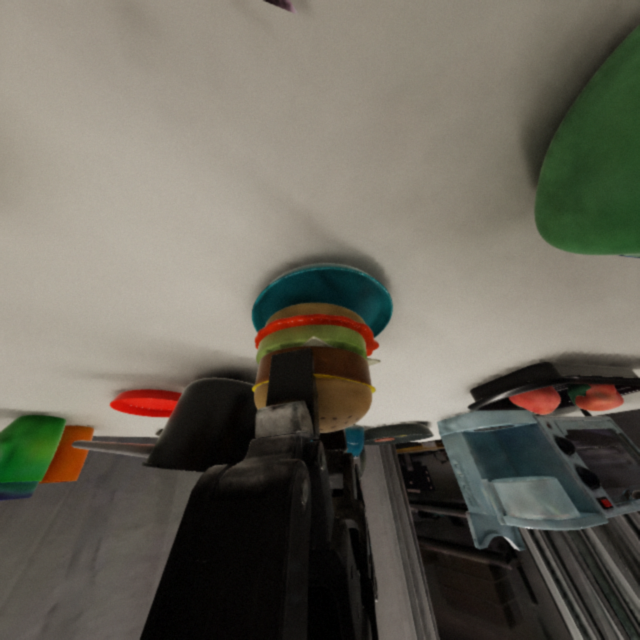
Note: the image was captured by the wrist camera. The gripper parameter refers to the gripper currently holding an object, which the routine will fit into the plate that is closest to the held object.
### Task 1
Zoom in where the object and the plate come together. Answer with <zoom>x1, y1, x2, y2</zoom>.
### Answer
<zoom>200, 160, 470, 430</zoom>
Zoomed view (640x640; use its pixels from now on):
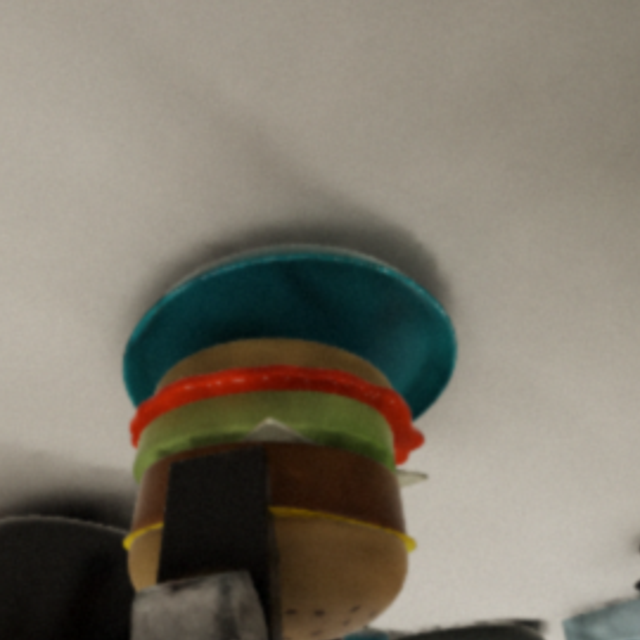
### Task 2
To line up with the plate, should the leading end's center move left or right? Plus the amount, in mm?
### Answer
Right, 4.6 mm
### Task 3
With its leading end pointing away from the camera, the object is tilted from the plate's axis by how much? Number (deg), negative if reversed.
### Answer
-5
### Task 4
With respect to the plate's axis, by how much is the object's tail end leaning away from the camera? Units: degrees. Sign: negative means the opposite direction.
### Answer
+5
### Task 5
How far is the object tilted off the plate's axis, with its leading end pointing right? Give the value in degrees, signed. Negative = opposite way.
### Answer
+5
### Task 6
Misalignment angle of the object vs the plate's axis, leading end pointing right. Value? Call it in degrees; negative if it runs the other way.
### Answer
+5
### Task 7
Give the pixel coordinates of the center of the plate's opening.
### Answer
(292, 388)
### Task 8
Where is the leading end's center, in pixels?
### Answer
(278, 405)
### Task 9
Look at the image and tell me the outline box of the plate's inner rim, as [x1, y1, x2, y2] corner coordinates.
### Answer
[128, 260, 450, 462]
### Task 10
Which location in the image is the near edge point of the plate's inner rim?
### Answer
(284, 259)
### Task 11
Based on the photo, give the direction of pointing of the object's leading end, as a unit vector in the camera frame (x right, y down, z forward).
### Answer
[0.02, -0.84, 0.54]
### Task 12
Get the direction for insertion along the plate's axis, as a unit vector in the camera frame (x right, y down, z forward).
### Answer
[-0.07, -0.79, 0.61]
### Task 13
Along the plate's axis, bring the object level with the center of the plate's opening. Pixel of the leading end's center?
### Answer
(277, 391)
